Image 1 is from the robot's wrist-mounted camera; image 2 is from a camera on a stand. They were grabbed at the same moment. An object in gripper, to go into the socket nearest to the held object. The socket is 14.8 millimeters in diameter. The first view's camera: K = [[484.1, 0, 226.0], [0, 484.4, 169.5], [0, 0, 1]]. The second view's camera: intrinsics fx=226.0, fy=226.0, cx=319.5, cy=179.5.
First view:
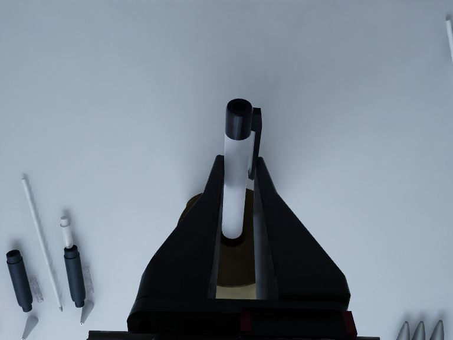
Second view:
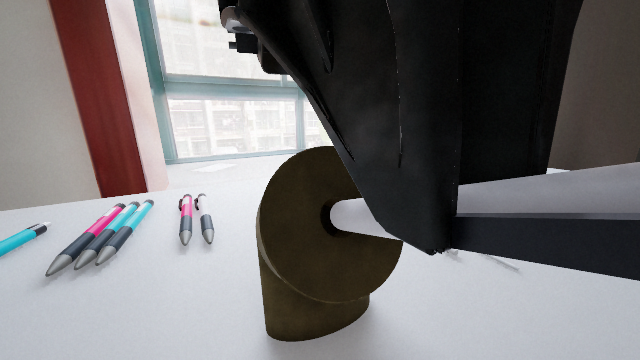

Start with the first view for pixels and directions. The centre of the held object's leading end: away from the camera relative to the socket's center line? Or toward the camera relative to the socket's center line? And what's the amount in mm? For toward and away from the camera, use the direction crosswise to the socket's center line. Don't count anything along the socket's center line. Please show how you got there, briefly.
The first view: leading end at (232, 230), socket at (231, 233)
The second view: leading end at (343, 215), socket at (339, 216)
Let g be the gap along the axis, d the offset away from the first view's camera, and s the offset to the right in the first view
s ≈ 0.1 mm
In the first view it looks 1.3 mm out along the axis: 0.46 g + 0.89 d = 1.3
In the second view it looks -0.2 mm across the axis (down is positive): 0.99 d - 0.14 s = -0.2
Solving: g = 3.2 mm, d = -0.2 mm
=> 0.2 mm toward
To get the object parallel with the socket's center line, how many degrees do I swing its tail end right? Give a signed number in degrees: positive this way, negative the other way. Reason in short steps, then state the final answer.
Leading end at (232, 230)
50 mm back along its center line: (236, 160)
If it were straight, that would be at (234, 173)
The difference has a component of 1.9 px right
At about 2.44 px/mm, that's 1.9 / 2.44 = 0.8 mm
Its tail end leans asin(0.8 / 50) = 1° that way, so its leading end points left
=> -1
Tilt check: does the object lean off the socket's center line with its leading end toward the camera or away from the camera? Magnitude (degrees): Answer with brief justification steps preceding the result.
If it were straight, the object would be seen about 27° from end-on
It's seen about 35° from end-on
Its tail end leans 35 - 27 = 8° away from the camera, so its leading end points toward the camera
=> 8° toward
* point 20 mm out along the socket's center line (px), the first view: (232, 213)
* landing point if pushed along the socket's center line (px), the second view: (339, 216)
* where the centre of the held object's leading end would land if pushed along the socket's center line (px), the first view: (231, 233)
